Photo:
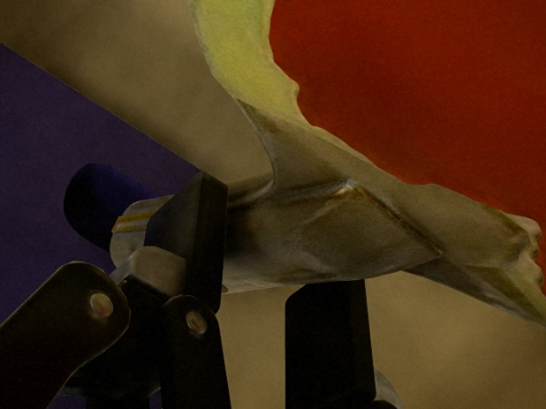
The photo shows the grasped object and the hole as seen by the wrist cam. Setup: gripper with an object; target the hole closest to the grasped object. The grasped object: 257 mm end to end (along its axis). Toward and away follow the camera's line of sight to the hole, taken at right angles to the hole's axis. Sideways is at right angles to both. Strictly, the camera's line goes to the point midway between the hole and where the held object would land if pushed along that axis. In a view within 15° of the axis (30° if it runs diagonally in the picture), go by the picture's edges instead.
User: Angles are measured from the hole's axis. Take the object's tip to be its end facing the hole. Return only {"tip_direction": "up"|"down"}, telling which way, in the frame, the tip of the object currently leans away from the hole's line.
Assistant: {"tip_direction": "up"}

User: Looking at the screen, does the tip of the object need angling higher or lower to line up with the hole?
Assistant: Lower

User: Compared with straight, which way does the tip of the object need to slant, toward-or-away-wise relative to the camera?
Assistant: Toward the camera

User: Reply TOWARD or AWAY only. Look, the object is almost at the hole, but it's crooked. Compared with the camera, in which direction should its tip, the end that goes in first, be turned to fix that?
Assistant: TOWARD

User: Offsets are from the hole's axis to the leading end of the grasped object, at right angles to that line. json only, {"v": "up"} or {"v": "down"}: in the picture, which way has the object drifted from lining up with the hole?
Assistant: {"v": "down"}

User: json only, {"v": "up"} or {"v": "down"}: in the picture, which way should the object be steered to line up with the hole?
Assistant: {"v": "up"}

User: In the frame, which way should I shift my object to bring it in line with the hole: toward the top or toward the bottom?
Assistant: top
